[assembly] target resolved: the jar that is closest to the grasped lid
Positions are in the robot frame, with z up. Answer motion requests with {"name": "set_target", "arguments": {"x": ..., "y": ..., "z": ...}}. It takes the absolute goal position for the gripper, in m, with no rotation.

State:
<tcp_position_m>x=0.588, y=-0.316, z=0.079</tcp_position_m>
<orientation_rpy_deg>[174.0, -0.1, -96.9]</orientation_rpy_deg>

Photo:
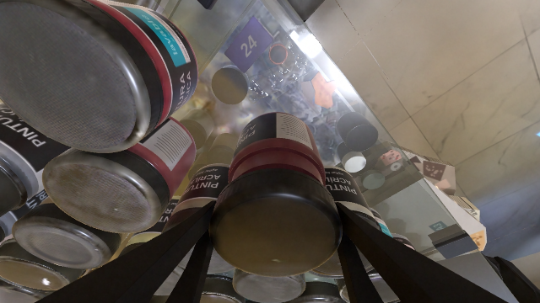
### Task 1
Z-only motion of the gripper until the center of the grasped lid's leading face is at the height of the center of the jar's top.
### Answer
{"name": "set_target", "arguments": {"x": 0.588, "y": -0.316, "z": 0.067}}
